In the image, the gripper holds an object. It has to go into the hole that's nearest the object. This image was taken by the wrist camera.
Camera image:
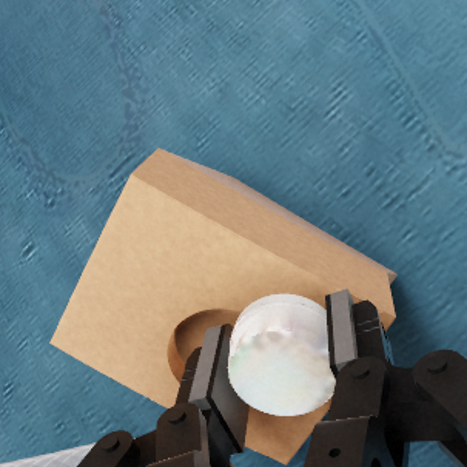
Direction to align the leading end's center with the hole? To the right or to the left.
Left

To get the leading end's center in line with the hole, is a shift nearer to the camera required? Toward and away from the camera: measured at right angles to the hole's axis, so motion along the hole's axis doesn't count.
No

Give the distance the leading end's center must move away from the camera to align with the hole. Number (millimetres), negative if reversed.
18

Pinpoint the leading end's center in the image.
(286, 338)

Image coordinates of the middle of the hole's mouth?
(225, 360)

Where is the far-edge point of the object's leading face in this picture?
(276, 379)

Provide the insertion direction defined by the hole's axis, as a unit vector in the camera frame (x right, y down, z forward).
[0.05, -0.19, 0.98]

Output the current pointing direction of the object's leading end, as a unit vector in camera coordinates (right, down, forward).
[0.03, -0.24, 0.97]

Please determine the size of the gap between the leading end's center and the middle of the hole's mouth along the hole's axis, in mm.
9

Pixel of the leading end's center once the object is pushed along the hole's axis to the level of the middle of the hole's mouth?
(287, 324)

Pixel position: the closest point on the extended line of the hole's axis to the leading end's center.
(221, 374)

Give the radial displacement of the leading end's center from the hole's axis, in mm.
25
